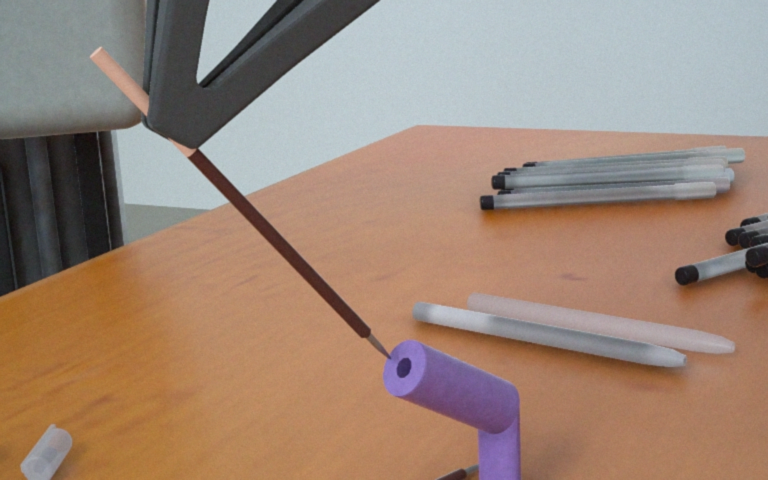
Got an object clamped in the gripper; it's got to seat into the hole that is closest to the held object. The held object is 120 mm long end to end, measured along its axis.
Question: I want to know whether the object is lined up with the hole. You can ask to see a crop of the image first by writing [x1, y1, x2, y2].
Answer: [320, 270, 430, 380]
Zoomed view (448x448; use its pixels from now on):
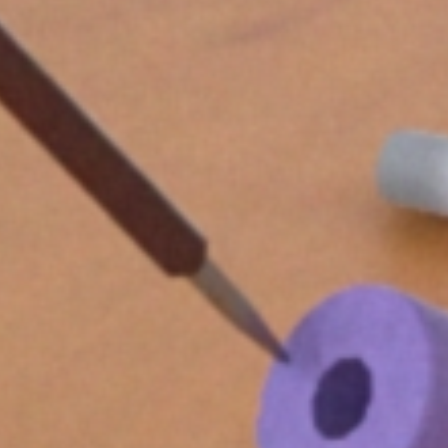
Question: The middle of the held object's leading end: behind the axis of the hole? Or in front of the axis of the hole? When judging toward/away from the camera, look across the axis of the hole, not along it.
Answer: behind
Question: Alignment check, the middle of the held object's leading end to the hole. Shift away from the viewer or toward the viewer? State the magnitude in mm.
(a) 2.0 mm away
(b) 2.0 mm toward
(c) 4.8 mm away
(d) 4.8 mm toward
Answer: b
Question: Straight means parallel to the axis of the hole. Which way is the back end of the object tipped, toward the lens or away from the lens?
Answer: Away from the lens
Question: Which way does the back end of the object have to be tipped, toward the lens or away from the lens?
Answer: Toward the lens
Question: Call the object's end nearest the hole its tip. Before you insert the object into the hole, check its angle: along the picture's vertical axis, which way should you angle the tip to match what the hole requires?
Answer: Up
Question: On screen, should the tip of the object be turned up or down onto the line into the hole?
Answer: up
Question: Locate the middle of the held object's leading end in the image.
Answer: (290, 364)
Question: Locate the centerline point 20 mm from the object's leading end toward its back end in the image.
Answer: (114, 181)
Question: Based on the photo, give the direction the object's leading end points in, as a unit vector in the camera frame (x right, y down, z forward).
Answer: [0.61, 0.67, 0.42]
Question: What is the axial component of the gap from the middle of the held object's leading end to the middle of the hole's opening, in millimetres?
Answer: 4.0
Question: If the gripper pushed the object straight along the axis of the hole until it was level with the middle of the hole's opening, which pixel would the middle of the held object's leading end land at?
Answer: (329, 381)
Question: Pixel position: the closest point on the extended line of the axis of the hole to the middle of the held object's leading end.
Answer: (303, 382)
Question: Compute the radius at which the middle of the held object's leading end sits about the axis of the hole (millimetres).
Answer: 2.1
